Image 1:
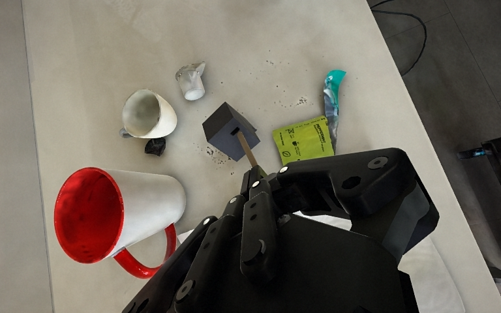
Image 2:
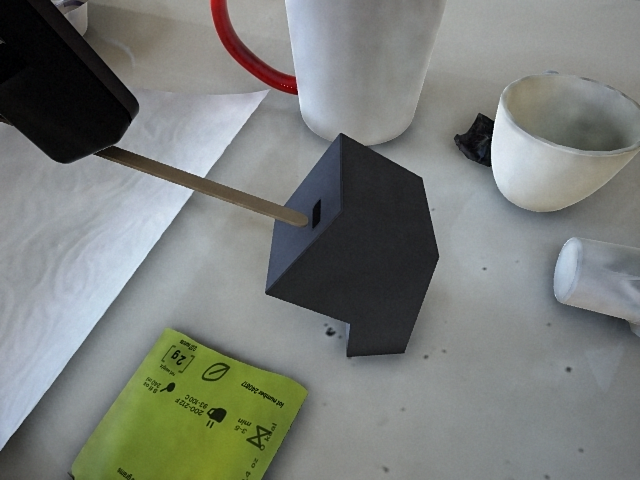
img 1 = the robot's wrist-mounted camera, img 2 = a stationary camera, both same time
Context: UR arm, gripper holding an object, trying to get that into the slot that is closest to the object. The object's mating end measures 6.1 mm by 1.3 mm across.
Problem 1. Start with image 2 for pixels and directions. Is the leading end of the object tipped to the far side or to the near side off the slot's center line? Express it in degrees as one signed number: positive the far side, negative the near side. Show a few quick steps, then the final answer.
If it were straight, the object would be seen about 70° from end-on
It's seen about 80° from end-on
Its back end leans 80 - 70 = 10° to the far side, so its leading end points to the near side
=> -10
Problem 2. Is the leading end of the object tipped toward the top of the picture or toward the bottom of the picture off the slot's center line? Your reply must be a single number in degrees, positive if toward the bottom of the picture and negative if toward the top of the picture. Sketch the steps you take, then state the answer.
Leading end at (307, 222)
50 mm back along its center line: (128, 158)
If it were straight, that would be at (127, 142)
The difference has a component of 15.0 px toward the bottom of the picture
At about 4.01 px/mm, that's 15.0 / 4.01 = 3.7 mm
Its back end leans asin(3.7 / 50) = 4° that way, so its leading end points toward the top of the picture
=> -4
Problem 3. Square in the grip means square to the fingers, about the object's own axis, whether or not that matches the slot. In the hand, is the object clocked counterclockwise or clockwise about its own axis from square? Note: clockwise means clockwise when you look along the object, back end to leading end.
counterclockwise
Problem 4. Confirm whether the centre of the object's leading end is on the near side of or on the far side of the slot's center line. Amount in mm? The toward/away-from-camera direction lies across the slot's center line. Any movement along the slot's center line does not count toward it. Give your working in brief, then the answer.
Image 2: leading end at (307, 222), slot at (316, 214)
Image 1: leading end at (238, 132), slot at (235, 131)
Let g be the gap along the axis, d the offset away from image 2's camera, and s the offset downward in image 2
s ≈ 3.2 mm
In image 2 it looks 1.3 mm out along the axis: 0.94 g + 0.35 d = 1.3
In image 1 it looks 2.5 mm across the axis (right is positive): -0.48 d + 0.88 s = 2.5
Solving: g = 1.1 mm, d = 0.7 mm
=> far side, 0.7 mm
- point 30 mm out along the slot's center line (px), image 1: (244, 150)
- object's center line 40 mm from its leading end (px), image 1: (254, 164)
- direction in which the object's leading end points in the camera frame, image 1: [-0.36, -0.74, 0.57]
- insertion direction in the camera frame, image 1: [-0.32, -0.63, 0.71]
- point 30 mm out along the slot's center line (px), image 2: (216, 168)
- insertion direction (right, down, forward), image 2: [0.85, 0.37, 0.38]
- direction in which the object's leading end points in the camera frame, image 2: [0.92, 0.32, 0.22]
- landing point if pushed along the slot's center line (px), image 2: (311, 224)
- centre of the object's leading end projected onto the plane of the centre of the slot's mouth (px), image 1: (238, 131)
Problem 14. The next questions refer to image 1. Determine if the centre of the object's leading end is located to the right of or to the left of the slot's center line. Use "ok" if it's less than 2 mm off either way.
right
